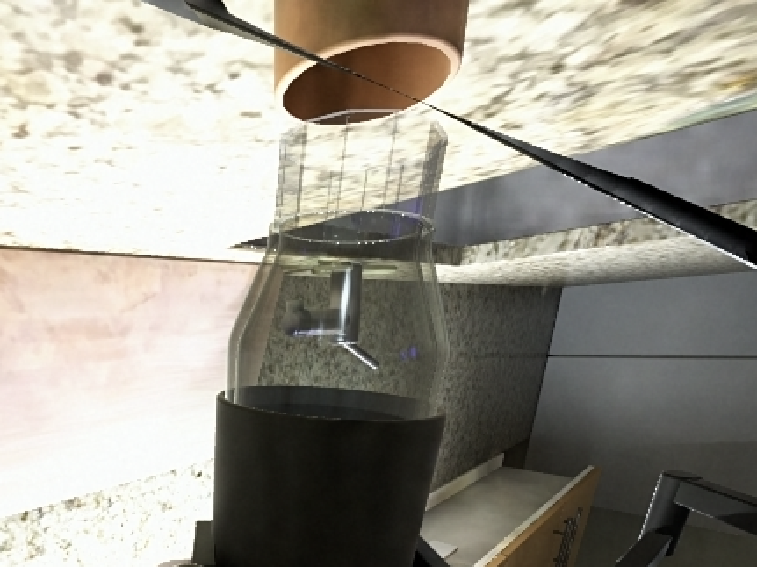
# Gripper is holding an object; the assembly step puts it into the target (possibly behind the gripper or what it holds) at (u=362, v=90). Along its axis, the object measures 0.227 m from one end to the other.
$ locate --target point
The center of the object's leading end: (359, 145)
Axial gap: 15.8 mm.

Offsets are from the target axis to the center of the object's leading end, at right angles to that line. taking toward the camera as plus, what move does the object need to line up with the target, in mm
-13.2 mm
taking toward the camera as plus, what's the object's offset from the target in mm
+13.2 mm
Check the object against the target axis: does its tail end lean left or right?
Left
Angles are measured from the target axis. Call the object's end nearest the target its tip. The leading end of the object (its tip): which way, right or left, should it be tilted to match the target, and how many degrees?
Left, 5°
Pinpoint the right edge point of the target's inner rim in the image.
(450, 73)
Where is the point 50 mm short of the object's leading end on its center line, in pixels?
(332, 355)
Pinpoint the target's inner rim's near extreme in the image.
(364, 45)
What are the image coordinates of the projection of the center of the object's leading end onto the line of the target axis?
(358, 162)
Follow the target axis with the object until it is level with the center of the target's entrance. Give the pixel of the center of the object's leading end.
(363, 64)
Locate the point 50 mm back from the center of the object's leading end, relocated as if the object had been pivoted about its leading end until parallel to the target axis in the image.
(347, 354)
